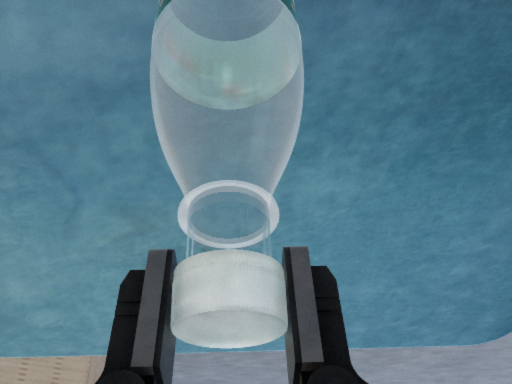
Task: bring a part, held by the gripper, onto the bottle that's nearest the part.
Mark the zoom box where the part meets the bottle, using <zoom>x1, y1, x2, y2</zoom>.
<zoom>150, 170, 310, 330</zoom>
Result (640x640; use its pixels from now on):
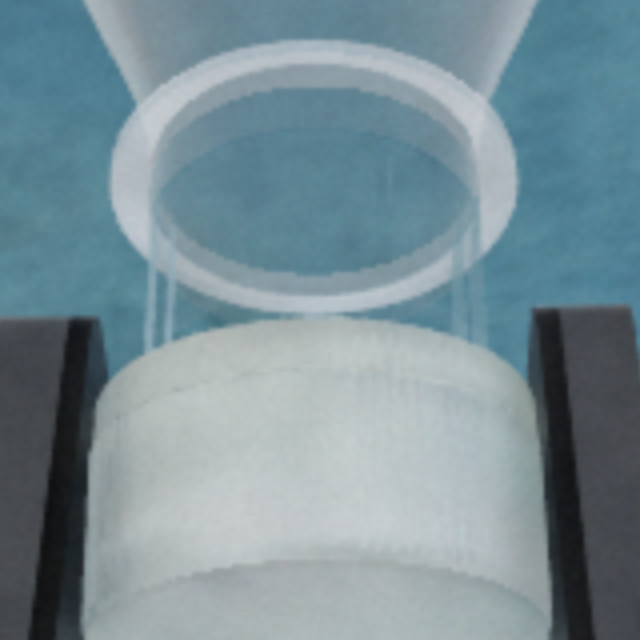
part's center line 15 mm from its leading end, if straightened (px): (316, 605)
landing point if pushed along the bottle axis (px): (315, 361)
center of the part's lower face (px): (316, 413)
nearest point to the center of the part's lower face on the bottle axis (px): (315, 428)
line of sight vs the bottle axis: 55°
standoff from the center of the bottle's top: 4.5 mm
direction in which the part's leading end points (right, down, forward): [-0.03, -0.84, 0.53]
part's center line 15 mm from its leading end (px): (318, 622)
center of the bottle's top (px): (315, 376)
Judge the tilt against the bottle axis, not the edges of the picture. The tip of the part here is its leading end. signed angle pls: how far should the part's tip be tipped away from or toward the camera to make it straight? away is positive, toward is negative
+10°
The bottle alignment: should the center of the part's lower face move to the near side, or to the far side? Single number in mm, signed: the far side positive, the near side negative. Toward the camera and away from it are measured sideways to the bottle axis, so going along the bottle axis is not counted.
1.8
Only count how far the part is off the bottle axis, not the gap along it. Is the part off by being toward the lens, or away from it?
Toward the lens, 1.8 mm.
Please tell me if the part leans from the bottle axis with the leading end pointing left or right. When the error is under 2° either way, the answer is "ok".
ok
